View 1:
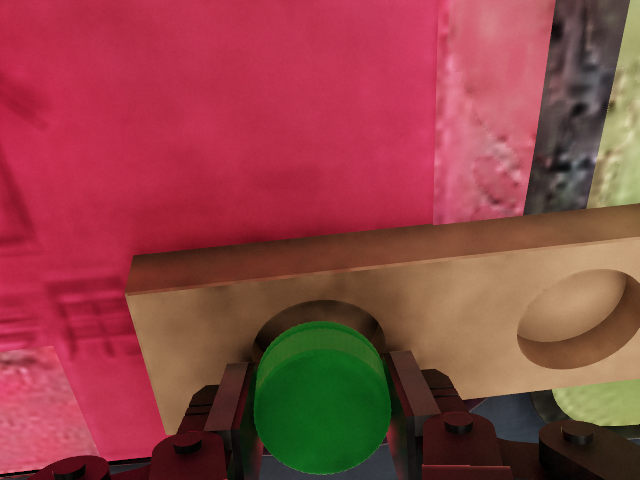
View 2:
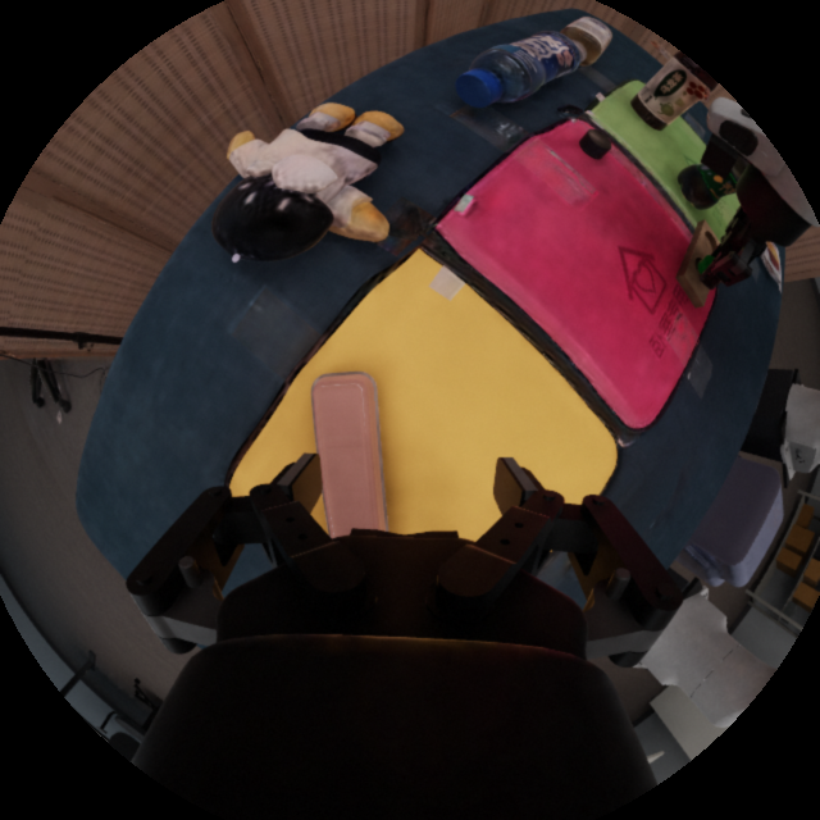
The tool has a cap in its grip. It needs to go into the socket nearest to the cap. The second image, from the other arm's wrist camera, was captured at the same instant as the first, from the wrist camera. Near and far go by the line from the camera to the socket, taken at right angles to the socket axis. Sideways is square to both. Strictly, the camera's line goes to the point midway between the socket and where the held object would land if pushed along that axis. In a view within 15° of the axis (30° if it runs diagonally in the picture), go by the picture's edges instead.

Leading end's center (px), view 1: x=320, y=379
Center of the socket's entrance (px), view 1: x=319, y=352
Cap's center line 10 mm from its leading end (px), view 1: x=322, y=399
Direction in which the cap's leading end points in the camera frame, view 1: [-0.02, -0.25, 0.97]
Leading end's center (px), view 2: x=707, y=272
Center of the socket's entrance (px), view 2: x=702, y=270
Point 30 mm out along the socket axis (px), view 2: x=720, y=265
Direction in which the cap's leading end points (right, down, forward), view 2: [0.25, 0.07, 0.96]
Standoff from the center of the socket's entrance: 5.4 mm
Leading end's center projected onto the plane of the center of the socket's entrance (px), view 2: x=703, y=272
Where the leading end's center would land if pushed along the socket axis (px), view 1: x=318, y=363

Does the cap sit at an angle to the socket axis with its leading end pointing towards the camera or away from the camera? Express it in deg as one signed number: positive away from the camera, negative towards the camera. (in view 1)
20.0

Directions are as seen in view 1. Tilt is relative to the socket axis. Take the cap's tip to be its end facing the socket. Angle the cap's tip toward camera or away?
toward

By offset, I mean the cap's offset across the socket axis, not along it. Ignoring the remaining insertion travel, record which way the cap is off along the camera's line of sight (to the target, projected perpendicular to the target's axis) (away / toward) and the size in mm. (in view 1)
Away, 3.7 mm

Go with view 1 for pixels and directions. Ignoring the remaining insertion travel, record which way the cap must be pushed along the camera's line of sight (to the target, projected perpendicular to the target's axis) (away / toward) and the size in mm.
Toward, 3.7 mm

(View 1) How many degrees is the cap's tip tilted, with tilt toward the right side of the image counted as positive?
2.1°

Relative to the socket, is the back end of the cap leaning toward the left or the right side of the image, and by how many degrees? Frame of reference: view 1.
Toward the left side, 2.1 degrees

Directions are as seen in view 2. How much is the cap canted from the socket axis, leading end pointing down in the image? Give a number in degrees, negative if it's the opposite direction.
15.8

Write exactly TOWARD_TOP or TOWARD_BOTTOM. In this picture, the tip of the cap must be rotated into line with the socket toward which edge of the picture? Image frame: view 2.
TOWARD_TOP
